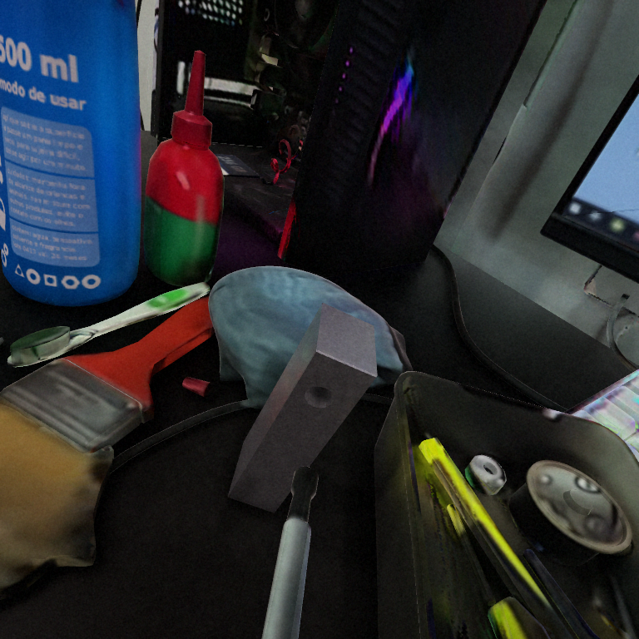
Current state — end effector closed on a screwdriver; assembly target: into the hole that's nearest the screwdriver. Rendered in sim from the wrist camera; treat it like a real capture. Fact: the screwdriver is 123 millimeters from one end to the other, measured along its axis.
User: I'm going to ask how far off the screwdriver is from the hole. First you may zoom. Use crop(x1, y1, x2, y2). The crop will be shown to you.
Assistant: crop(170, 280, 470, 580)
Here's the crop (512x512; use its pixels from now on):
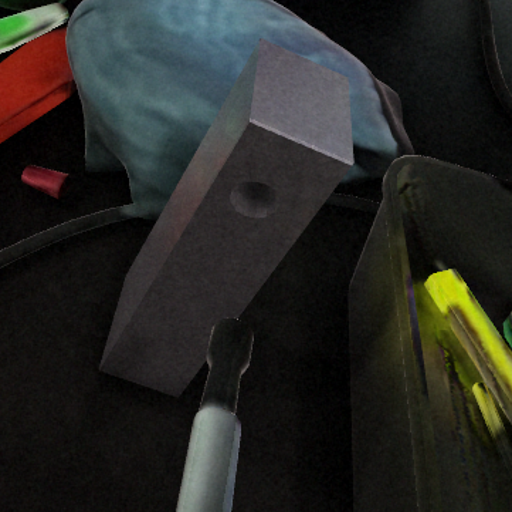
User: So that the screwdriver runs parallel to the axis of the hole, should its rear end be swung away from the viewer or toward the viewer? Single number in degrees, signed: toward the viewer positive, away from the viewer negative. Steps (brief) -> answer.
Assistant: If it were straight, the screwdriver would be seen about 54° from end-on
It's seen about 49° from end-on
Its rear end leans 54 - 49 = 5° toward the viewer, so its leading end points away from the viewer
So: -5
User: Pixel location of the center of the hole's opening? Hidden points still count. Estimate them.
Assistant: (254, 200)
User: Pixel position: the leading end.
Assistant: (233, 330)
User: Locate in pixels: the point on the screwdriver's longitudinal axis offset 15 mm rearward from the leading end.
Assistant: (217, 428)
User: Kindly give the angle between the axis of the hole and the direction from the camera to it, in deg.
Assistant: 44
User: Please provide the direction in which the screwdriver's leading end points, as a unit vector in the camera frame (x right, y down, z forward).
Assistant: [0.10, -0.45, 0.89]
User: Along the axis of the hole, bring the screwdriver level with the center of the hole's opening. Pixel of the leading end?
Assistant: (248, 199)
